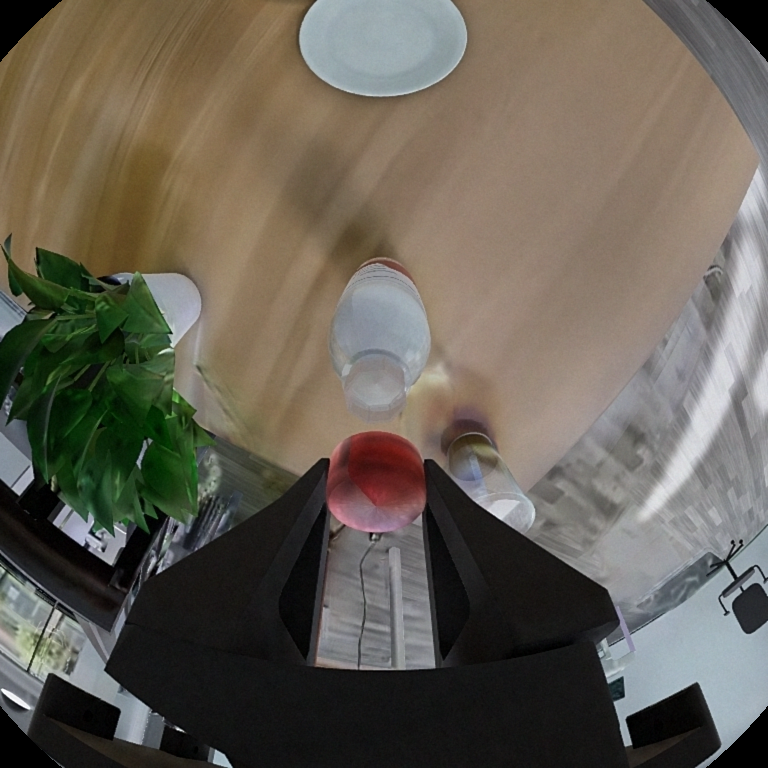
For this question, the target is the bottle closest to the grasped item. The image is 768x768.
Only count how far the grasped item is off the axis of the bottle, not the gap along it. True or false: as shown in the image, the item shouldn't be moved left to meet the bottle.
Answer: False
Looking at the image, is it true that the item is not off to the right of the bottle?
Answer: No
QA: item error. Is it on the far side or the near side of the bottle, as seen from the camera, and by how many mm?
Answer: Far side, 7 mm
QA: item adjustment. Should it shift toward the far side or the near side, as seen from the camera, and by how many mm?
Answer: Near side, 7 mm
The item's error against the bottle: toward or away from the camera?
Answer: Away
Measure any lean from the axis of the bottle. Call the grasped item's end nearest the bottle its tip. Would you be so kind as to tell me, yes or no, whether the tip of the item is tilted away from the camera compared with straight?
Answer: No
